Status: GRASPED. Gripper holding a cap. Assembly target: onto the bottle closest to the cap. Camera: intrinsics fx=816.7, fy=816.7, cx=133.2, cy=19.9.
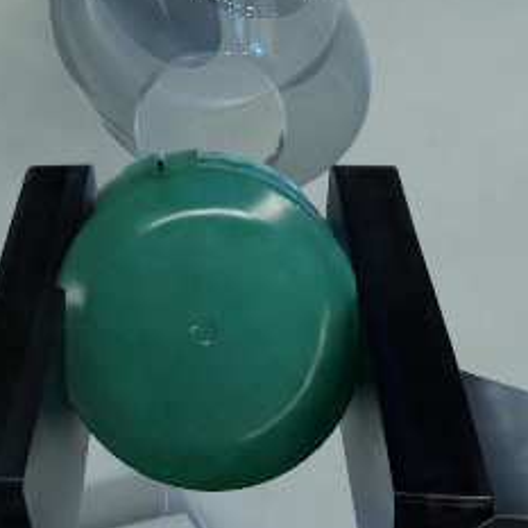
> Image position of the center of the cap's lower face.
(209, 281)

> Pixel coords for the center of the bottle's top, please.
(209, 117)

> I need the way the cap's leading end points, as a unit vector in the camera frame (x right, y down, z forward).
[0.11, 0.11, 0.99]

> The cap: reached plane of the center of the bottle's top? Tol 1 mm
no

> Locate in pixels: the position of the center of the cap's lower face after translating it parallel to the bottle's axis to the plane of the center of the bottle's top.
(210, 118)

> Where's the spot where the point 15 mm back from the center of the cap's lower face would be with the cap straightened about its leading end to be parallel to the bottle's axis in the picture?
(207, 383)

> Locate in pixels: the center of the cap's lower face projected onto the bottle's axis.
(207, 280)

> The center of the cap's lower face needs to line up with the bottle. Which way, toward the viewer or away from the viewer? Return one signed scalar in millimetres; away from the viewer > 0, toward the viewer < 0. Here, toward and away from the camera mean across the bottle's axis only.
-0.1

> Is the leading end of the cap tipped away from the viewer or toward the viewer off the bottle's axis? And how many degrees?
away, 28 degrees

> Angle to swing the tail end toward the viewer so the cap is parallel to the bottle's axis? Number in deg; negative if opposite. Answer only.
-28
